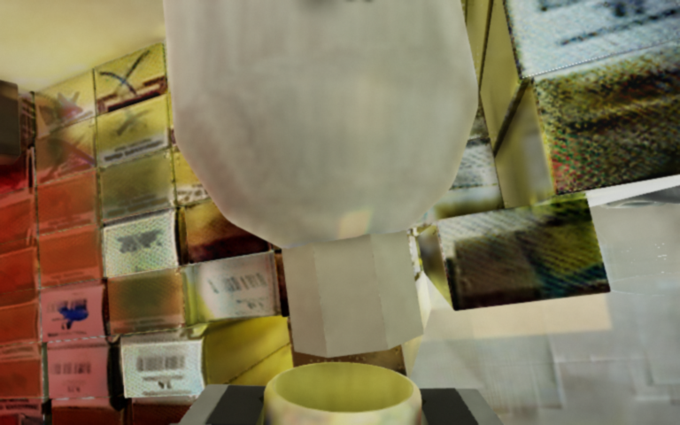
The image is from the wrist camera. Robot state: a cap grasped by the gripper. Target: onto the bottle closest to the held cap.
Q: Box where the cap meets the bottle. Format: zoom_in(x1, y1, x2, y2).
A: zoom_in(210, 105, 530, 425)
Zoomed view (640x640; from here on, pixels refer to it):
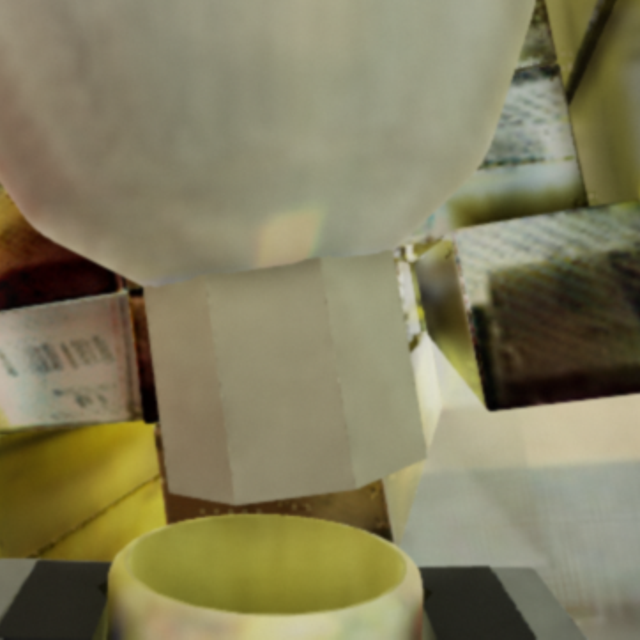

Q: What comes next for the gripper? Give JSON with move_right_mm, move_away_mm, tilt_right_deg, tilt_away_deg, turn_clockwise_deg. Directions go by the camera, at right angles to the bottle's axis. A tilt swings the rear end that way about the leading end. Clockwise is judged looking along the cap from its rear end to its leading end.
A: {"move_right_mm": 5.0, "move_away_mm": -2.8, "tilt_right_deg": 10, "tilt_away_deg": 0, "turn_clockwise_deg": 0}

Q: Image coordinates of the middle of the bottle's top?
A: (298, 462)

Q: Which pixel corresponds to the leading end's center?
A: (265, 555)

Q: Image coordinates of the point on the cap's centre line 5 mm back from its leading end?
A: (264, 603)

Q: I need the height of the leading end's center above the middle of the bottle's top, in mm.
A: 9.8

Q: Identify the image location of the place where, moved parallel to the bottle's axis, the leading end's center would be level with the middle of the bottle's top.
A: (252, 464)
